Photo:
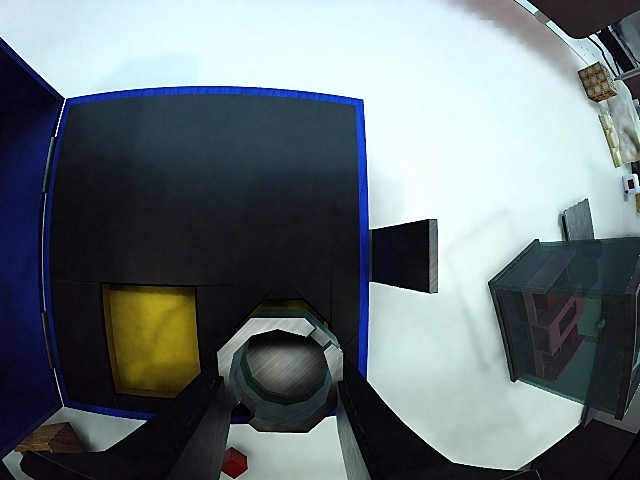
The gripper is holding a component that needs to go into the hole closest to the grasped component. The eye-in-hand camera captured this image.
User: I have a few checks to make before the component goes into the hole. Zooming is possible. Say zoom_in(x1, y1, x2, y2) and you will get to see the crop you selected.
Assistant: zoom_in(210, 250, 400, 440)
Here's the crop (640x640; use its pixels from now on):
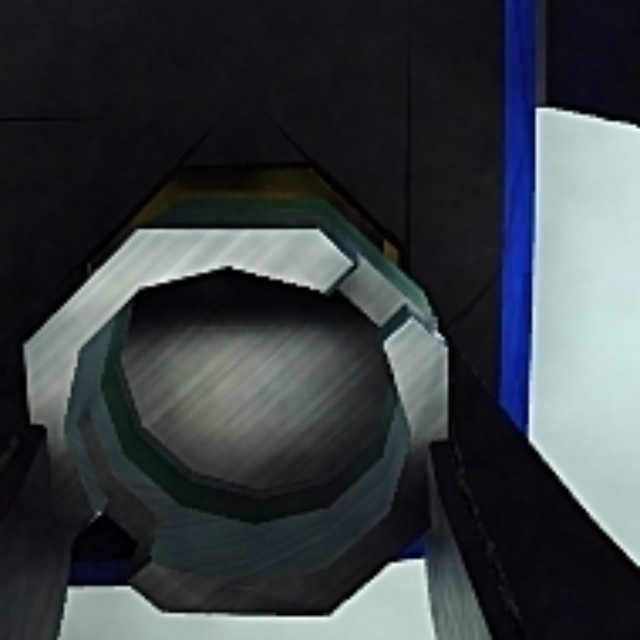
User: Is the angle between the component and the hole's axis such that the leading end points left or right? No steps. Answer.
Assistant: right
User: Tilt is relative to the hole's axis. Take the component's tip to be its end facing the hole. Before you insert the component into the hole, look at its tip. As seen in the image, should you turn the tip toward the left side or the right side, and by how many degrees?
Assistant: The left side, 10 degrees
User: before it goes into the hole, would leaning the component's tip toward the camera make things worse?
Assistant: no
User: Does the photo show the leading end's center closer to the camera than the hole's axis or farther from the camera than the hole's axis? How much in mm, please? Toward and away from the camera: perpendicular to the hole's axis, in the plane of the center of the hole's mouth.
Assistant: 0 mm
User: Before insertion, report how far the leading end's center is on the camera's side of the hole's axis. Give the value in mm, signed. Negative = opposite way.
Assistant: 0
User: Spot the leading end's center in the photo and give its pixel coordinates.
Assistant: (258, 358)
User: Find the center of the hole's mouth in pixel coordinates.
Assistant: (248, 326)
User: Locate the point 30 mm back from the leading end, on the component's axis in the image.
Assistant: (233, 436)
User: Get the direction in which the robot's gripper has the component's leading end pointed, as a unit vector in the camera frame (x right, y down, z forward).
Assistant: [-0.03, 0.14, 0.99]
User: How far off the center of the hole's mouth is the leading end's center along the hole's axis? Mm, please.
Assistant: 12 mm
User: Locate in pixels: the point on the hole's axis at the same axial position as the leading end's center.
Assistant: (260, 354)
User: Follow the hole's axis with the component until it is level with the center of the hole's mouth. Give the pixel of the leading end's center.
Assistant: (246, 329)
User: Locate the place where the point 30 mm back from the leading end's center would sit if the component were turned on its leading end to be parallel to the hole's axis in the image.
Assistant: (302, 459)
